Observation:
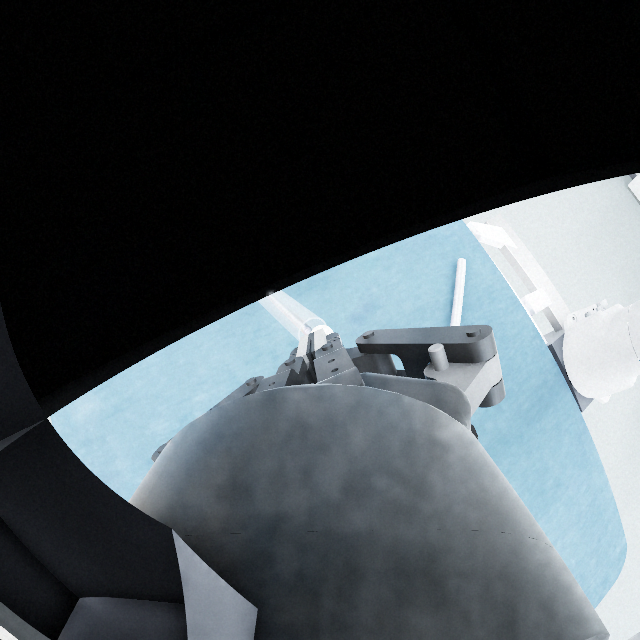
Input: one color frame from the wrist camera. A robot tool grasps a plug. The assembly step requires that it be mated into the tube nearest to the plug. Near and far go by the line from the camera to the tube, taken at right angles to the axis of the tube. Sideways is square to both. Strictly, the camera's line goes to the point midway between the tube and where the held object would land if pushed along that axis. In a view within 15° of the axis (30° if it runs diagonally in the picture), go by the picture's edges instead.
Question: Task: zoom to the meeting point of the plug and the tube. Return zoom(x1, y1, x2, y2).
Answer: zoom(250, 290, 350, 390)
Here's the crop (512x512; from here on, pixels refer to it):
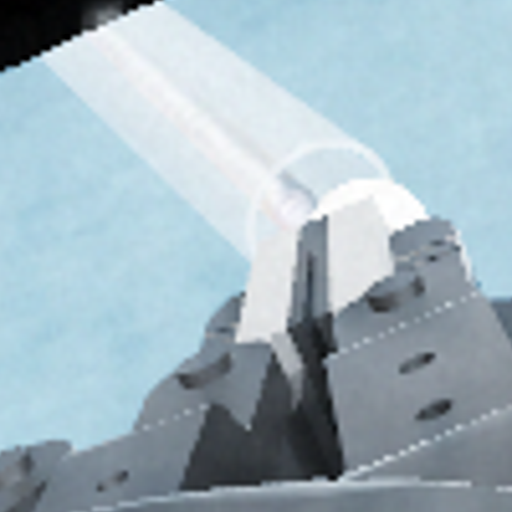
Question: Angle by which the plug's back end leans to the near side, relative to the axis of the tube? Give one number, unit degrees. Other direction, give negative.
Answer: 23
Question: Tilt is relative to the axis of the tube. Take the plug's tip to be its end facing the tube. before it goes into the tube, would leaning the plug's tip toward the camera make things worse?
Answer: no
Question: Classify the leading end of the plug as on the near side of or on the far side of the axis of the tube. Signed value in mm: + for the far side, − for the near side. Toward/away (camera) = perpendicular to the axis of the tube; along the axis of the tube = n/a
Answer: 3.1
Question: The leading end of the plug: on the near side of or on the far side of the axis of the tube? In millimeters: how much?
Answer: 3.1 mm to the far side
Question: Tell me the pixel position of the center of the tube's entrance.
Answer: (323, 218)
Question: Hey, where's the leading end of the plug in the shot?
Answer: (369, 235)
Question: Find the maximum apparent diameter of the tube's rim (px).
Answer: 145
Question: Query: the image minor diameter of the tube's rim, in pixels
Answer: 121
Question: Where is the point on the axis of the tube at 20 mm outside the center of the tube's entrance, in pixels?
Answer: (397, 277)
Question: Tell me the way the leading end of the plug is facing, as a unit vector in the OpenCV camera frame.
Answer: [0.00, -0.27, 0.96]
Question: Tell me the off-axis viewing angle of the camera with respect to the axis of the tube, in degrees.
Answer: 34
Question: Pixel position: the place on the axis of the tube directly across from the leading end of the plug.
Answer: (343, 234)
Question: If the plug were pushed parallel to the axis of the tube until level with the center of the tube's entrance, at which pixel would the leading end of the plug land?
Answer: (348, 219)
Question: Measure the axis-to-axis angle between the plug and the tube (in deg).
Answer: 27
